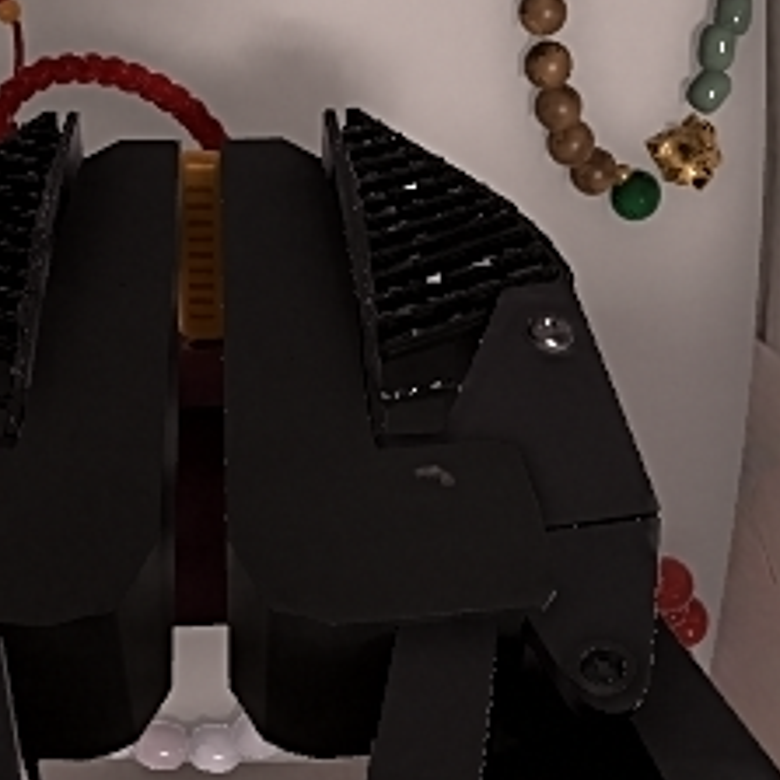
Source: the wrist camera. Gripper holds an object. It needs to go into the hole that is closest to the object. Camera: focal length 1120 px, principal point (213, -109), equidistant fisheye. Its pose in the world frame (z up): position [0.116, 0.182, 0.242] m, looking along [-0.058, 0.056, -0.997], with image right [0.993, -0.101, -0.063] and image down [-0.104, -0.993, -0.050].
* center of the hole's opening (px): (215, 343)
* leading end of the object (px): (204, 336)
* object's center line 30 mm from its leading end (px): (199, 155)
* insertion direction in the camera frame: [0.10, 0.99, -0.06]
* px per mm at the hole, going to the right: 6.7
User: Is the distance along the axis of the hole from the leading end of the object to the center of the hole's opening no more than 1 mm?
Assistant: yes
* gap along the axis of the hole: 0.6 mm
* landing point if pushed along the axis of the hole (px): (204, 339)
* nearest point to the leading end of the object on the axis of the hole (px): (215, 339)
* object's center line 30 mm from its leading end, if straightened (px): (183, 144)
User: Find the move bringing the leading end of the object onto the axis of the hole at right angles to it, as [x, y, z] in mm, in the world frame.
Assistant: [1.8, 0.0, 1.7]
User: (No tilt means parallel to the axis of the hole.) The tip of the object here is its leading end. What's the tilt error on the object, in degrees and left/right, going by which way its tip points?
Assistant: 4° left
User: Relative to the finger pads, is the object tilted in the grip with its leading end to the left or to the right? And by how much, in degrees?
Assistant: 0 degrees
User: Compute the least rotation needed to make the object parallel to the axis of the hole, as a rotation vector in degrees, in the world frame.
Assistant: [-12, 0, 5]
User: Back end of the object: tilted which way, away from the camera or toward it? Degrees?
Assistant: Toward the camera, 12°
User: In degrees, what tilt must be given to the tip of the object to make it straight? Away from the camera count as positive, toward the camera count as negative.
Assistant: -12°
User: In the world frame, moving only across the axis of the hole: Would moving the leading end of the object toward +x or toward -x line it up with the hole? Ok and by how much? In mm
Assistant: +x, 1.8 mm
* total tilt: 13 degrees
